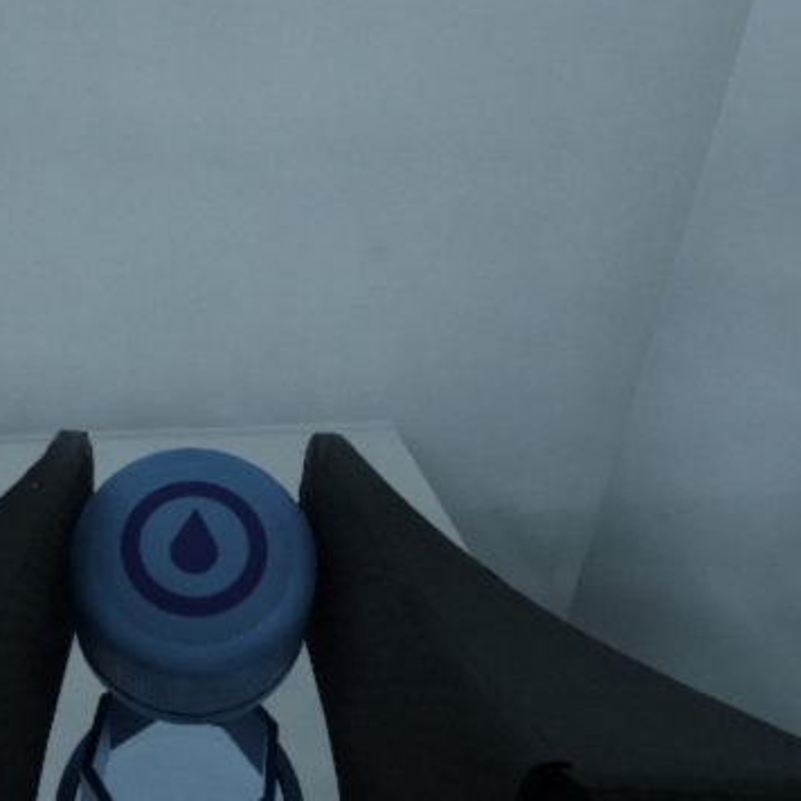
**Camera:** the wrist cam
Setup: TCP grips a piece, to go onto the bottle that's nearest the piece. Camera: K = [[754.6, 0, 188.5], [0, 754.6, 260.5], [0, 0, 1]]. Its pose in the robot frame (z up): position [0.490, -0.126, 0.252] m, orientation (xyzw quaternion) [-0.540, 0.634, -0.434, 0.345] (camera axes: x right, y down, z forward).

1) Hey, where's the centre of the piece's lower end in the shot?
(190, 597)

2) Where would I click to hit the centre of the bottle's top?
(181, 745)

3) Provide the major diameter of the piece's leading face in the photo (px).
235 px

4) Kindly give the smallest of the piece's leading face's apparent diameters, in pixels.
229 px

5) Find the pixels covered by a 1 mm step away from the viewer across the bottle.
7.8

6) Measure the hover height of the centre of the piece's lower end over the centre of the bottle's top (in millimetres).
11.8 mm

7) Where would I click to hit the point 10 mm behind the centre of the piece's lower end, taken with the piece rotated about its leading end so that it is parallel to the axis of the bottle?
(192, 539)

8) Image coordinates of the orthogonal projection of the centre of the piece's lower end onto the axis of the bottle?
(184, 678)

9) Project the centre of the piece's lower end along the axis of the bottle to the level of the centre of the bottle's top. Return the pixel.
(187, 660)

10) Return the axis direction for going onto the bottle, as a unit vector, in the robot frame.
[0.00, 0.00, -1.00]

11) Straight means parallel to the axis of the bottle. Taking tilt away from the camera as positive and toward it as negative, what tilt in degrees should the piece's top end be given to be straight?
+16°

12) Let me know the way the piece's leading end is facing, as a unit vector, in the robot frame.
[0.28, -0.05, -0.96]

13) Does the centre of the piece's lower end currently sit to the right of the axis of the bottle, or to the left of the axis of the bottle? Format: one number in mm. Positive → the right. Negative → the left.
+0.3

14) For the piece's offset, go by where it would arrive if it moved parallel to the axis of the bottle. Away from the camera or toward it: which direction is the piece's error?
Away from the camera.

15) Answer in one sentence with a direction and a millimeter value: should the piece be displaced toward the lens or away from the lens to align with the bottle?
It should be displaced 12.2 mm toward the lens.
